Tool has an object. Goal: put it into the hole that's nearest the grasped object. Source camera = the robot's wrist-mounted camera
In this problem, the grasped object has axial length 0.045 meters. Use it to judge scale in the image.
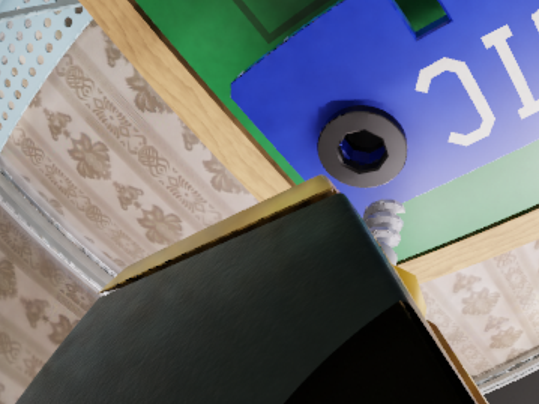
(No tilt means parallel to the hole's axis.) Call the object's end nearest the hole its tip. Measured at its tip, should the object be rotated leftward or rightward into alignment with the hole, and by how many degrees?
Leftward, 6°
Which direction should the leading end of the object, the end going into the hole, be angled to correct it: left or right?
left
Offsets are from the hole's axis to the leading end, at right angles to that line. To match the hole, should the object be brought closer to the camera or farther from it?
Closer
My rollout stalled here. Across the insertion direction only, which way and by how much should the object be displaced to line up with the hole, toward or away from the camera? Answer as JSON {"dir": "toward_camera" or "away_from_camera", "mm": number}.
{"dir": "toward_camera", "mm": 9.8}
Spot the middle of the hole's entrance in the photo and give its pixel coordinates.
(361, 152)
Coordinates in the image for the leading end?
(385, 207)
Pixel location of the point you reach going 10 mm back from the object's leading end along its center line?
(379, 233)
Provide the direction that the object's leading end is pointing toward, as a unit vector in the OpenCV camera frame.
[0.21, -0.61, 0.77]
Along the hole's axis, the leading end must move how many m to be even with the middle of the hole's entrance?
0.0097 m
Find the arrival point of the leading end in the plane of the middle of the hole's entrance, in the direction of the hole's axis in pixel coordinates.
(387, 184)
